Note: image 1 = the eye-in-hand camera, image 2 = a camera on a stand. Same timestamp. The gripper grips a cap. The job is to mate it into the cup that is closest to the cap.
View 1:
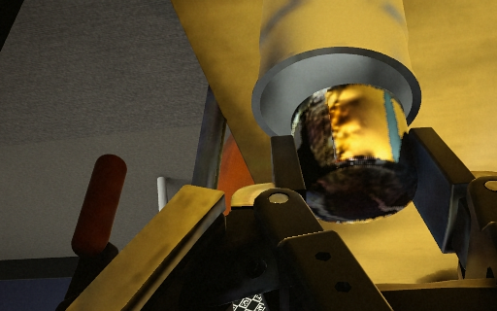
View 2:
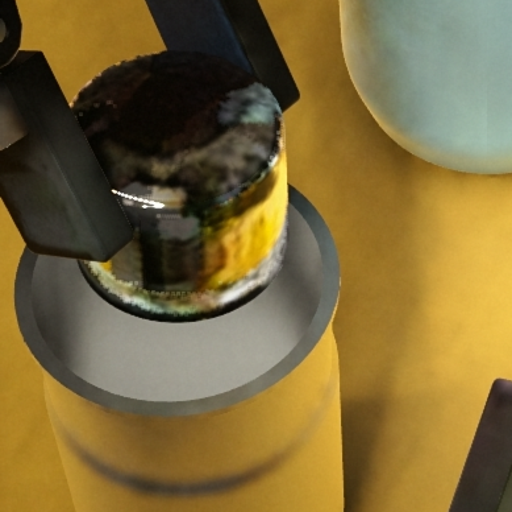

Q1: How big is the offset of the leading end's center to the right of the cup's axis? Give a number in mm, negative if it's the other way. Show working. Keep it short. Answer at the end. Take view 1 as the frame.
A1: Leading end at (346, 119), cup at (334, 105)
Gap along the axis ≈ 7.2 mm
Pushed straight in, it lands at (345, 103)
Its miss has a component of 11.2 px right
Scale that way ≈ 2.94 px/mm
Offset = 11.2 / 2.94 = 3.8 mm
Answer: 3.8
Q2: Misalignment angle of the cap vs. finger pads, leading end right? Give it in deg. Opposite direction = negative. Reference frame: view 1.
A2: 2
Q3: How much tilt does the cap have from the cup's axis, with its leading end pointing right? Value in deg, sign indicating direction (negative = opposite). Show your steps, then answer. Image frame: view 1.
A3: Leading end at (346, 119)
30 mm back along its center line: (356, 196)
If it were straight, that would be at (350, 197)
The difference has a component of 5.8 px right
At about 3.34 px/mm, that's 5.8 / 3.34 = 1.7 mm
Its back end leans asin(1.7 / 30) = 3° that way, so its leading end points left
Answer: -3
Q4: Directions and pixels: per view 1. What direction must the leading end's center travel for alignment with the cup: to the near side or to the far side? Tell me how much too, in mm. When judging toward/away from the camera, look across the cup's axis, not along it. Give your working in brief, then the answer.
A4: View 1: leading end at (346, 119), cup at (334, 105)
View 2: leading end at (182, 242), cup at (178, 283)
Let g be the gap along the axis, d the offset away from view 1's camera, and s the offset to the right in view 1
s ≈ 3.8 mm
In view 1 it looks 5.0 mm out along the axis: 0.77 g + 0.64 d - 0.01 s = 5.0
In view 2 it looks 7.0 mm out along the axis: 0.6 g - 0.53 d + 0.6 s = 7.0
Solving: g = 7.2 mm, d = -0.8 mm
Answer: far side, 0.8 mm
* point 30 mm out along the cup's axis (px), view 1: (337, 179)
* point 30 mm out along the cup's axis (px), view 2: (160, 177)
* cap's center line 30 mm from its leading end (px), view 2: (169, 125)
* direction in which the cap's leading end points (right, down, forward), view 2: [-0.03, 0.65, 0.76]
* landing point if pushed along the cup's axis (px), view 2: (186, 266)
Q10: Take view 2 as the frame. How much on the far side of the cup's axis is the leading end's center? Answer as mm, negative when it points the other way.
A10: 3.3
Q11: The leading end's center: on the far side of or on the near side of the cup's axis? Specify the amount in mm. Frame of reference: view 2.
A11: far side, 3.3 mm
